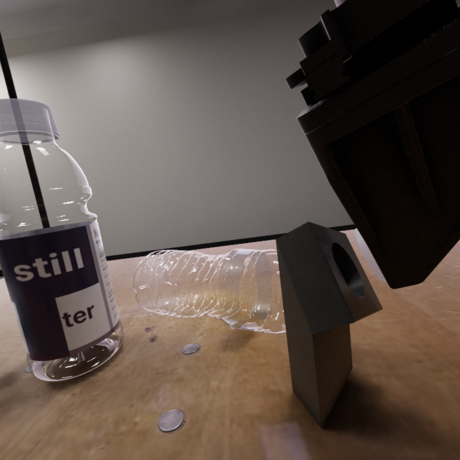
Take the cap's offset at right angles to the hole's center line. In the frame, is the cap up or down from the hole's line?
It's up from the line in the frame.
